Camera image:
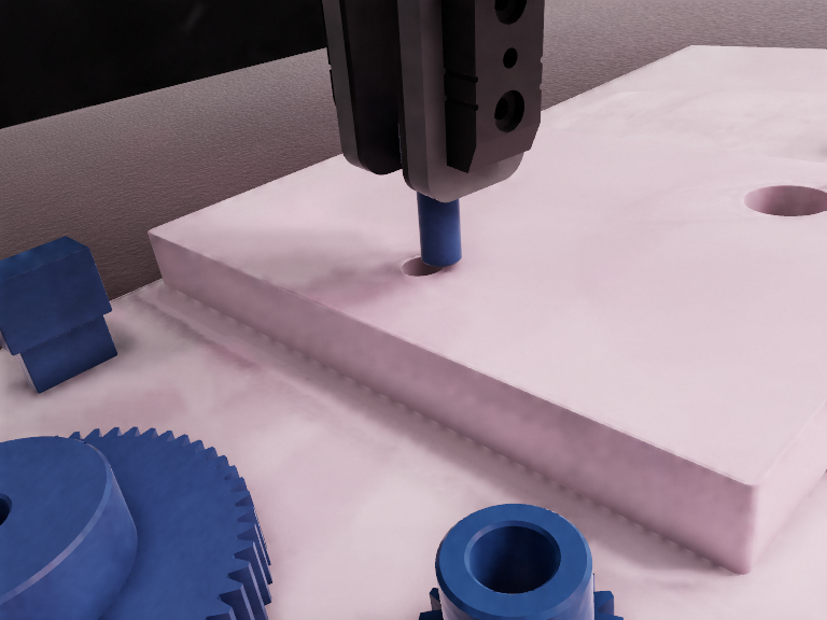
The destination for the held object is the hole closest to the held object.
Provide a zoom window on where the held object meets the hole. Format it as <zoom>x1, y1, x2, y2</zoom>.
<zoom>350, 190, 500, 340</zoom>
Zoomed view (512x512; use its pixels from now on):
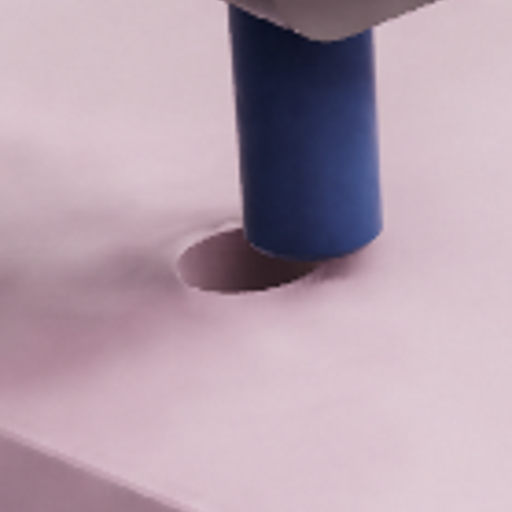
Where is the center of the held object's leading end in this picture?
[314, 236]
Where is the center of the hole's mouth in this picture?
[251, 256]
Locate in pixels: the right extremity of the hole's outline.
[325, 246]
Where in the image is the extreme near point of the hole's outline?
[254, 288]
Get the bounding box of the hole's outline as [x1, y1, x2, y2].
[177, 223, 324, 290]
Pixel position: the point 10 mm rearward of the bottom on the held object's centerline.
[303, 65]
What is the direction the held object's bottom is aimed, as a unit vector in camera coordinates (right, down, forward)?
[0.07, 0.89, 0.44]
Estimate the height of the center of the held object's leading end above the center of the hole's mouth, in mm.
1.2 mm
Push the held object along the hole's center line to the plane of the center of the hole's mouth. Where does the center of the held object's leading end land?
[316, 256]
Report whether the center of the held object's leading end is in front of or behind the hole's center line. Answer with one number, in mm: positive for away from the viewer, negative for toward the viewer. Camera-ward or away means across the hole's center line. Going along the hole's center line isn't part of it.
-1.2
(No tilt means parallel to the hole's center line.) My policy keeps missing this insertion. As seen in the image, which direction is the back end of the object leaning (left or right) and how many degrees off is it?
Right, 4 degrees
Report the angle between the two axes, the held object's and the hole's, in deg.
4 degrees
